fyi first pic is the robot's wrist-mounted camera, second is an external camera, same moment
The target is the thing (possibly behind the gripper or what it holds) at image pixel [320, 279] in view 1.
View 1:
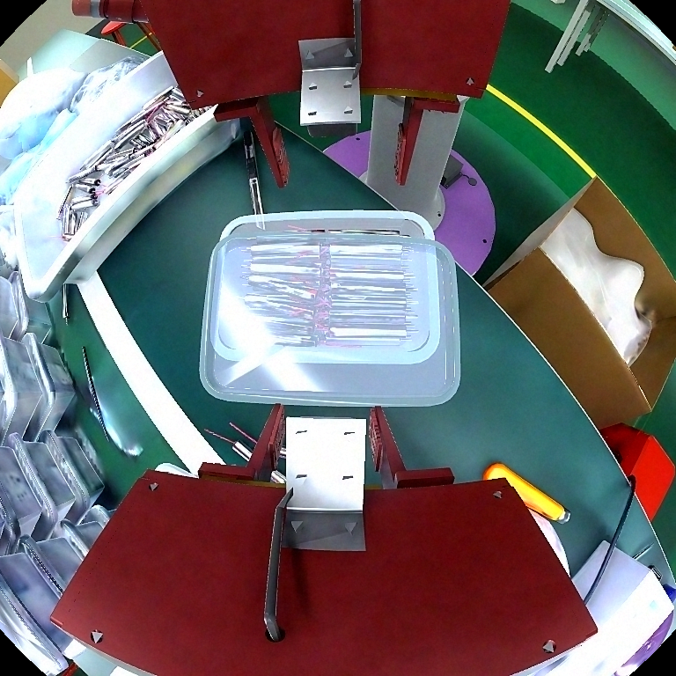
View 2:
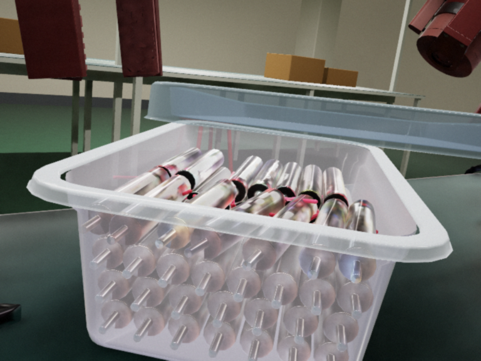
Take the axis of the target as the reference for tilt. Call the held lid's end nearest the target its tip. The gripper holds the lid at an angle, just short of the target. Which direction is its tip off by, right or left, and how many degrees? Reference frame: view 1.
Left, 6 degrees

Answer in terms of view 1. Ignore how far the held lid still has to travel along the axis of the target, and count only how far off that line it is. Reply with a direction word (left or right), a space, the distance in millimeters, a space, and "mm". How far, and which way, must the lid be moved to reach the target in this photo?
left 9.3 mm

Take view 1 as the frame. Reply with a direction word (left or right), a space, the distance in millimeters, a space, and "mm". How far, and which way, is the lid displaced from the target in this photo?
right 9.3 mm

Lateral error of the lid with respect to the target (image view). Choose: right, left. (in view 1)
Right

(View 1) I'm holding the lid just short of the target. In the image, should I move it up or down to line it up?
up

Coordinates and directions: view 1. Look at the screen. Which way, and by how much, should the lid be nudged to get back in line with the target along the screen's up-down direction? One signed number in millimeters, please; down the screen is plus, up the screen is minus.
-30.8 mm

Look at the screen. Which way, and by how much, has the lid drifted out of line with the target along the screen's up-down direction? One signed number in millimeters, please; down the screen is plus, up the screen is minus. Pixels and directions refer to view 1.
+30.8 mm
